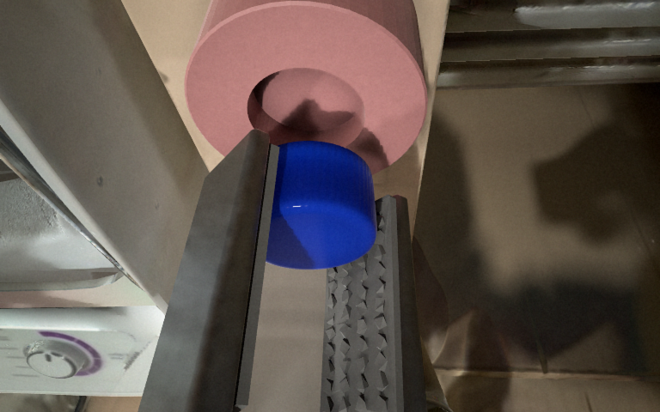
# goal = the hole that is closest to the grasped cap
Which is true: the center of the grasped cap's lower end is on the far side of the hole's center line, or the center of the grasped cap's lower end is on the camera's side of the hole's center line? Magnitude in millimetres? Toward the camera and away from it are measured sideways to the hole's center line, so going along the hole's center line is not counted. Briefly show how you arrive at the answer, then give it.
Leading end at (309, 183), hole at (306, 116)
Gap along the axis ≈ 21.2 mm
Pushed straight in, it lands at (314, 122)
Its miss has a component of 5.0 px away from the camera
Scale that way ≈ 2.64 px/mm
Offset = 5.0 / 2.64 = 1.9 mm
Answer: 1.9 mm to the far side
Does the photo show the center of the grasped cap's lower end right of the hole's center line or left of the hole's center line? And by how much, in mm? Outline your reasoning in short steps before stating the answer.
Leading end at (309, 183), hole at (306, 116)
Gap along the axis ≈ 21.2 mm
Pushed straight in, it lands at (314, 122)
Its miss has a component of 8.7 px right
Scale that way ≈ 3.65 px/mm
Offset = 8.7 / 3.65 = 2.4 mm
Answer: 2.4 mm right
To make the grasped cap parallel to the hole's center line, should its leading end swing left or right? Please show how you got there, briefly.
Leading end at (309, 183)
10 mm back along its center line: (309, 217)
If it were straight, that would be at (306, 217)
The difference has a component of 2.8 px right
At about 4.26 px/mm, that's 2.8 / 4.26 = 0.7 mm
Its rear end leans asin(0.7 / 10) = 4° that way, so its leading end points left
Answer: right
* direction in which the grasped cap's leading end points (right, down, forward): [-0.03, -0.83, 0.55]
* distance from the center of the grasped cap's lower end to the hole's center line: 3.0 mm
